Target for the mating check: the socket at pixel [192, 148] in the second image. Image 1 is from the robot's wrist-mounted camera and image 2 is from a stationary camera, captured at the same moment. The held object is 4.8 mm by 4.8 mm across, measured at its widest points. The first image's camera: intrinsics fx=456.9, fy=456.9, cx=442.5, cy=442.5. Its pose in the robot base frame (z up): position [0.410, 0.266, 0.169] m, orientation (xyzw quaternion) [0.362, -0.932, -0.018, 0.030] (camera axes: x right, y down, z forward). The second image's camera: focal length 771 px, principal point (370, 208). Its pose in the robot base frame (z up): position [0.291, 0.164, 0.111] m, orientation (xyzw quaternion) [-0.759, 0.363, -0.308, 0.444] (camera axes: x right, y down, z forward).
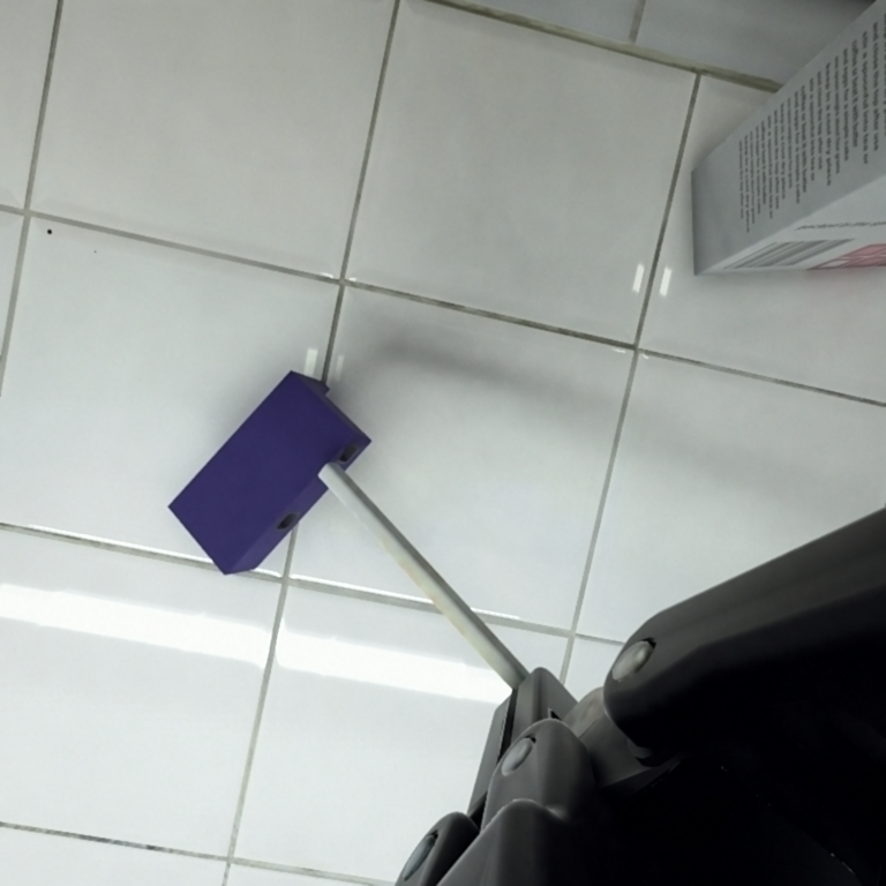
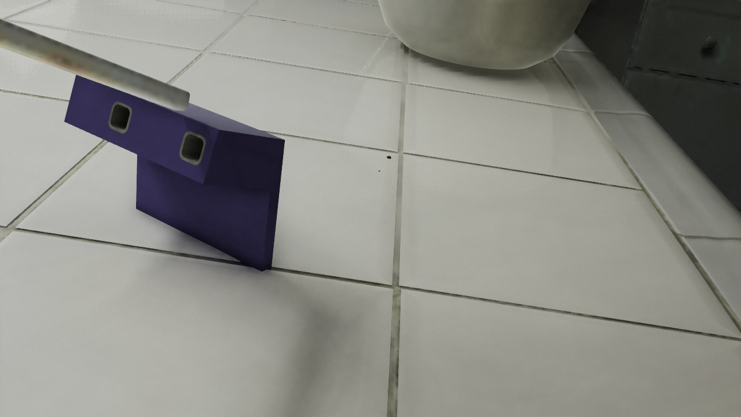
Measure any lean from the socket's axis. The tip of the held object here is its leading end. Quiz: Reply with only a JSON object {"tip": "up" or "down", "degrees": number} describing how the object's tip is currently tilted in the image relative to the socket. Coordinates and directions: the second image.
{"tip": "down", "degrees": 6.7}
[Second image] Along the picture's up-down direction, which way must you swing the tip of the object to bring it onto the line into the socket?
Upward
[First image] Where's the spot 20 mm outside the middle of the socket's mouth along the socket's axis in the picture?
(398, 503)
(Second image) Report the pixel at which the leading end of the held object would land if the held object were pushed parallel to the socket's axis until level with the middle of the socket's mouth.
(188, 102)
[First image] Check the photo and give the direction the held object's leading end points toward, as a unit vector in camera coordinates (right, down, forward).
[-0.69, -0.64, 0.35]
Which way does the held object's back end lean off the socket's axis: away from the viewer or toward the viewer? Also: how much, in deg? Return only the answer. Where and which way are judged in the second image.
1.1° toward
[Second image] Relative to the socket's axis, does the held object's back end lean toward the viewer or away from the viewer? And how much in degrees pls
1.1° toward
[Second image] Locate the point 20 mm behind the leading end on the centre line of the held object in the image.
(120, 78)
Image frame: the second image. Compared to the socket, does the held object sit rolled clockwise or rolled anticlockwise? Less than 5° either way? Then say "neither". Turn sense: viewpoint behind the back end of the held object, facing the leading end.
anticlockwise
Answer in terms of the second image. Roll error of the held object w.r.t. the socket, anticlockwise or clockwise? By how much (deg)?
13.5° anticlockwise
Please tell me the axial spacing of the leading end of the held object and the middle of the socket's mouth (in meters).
0.0027
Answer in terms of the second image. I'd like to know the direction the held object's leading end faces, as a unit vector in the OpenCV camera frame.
[0.44, 0.12, 0.89]
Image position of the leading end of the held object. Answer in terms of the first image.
(328, 469)
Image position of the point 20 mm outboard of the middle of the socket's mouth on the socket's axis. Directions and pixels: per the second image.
(130, 140)
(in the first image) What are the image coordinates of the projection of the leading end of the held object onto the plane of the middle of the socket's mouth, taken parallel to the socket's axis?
(321, 462)
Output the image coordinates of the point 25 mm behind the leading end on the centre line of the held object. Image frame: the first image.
(390, 538)
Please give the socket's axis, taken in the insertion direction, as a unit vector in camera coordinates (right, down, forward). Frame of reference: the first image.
[-0.71, -0.66, 0.24]
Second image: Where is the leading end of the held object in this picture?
(181, 100)
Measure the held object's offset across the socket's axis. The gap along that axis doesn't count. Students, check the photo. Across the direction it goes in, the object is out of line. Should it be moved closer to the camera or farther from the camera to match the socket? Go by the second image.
Closer
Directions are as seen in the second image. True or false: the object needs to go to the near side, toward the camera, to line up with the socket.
True
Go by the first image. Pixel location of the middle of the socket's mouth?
(349, 453)
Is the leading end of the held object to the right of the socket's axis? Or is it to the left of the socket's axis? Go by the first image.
left
